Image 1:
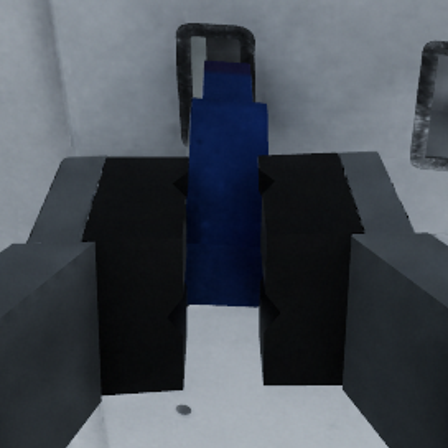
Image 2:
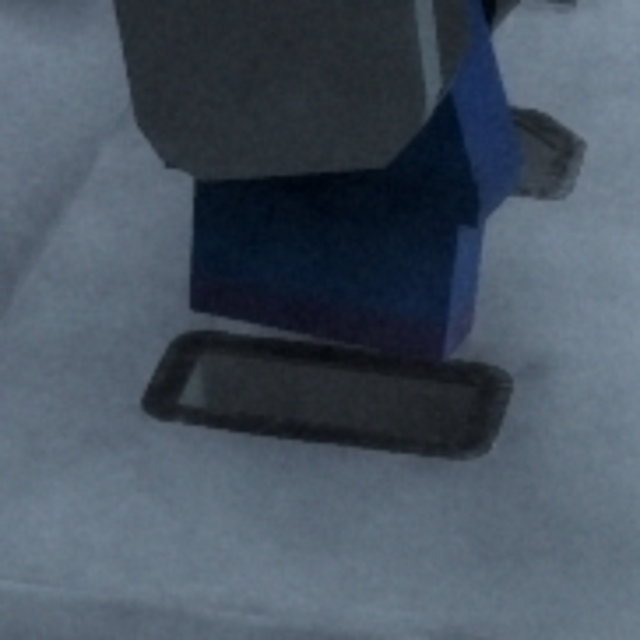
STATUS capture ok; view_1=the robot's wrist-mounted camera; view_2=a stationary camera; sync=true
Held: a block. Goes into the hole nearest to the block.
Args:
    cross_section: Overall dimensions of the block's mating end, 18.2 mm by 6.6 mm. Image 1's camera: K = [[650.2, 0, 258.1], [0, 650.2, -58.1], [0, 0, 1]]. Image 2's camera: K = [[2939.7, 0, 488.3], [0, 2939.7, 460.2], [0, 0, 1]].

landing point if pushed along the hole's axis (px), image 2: (330, 380)
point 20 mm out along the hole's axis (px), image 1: (188, 190)
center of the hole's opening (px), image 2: (327, 392)
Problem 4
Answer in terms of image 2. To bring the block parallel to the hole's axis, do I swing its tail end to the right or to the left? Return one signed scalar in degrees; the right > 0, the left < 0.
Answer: -4
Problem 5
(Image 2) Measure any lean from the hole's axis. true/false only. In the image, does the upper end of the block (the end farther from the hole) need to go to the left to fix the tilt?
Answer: true
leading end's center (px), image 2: (330, 320)
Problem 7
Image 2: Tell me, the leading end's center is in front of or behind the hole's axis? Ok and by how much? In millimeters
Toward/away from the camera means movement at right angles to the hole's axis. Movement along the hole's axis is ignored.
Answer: 1.5 mm behind
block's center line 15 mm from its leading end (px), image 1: (221, 192)
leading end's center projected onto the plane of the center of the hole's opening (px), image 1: (226, 91)
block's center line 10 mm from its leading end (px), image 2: (342, 179)
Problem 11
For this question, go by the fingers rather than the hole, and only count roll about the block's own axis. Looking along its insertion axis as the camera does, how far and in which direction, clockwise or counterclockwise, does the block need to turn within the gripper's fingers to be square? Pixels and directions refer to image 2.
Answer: It needs to turn 5° counterclockwise in the fingers.
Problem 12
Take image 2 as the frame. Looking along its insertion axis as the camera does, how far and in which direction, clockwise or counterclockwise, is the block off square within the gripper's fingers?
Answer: It's 5° clockwise off square in the fingers.
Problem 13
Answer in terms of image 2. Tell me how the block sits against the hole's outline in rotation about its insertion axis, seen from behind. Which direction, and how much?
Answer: Clockwise, 8 degrees
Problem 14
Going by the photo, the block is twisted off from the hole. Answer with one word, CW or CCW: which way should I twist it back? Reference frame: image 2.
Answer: CCW
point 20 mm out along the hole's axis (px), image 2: (329, 128)
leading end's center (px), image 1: (221, 111)
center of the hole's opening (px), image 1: (216, 91)
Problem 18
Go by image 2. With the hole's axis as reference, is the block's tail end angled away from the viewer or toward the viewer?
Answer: away
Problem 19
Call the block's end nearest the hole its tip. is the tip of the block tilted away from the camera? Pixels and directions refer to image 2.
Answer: no
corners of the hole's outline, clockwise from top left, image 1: (188, 36), (239, 39), (242, 143), (195, 139)
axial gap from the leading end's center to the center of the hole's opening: 4.8 mm
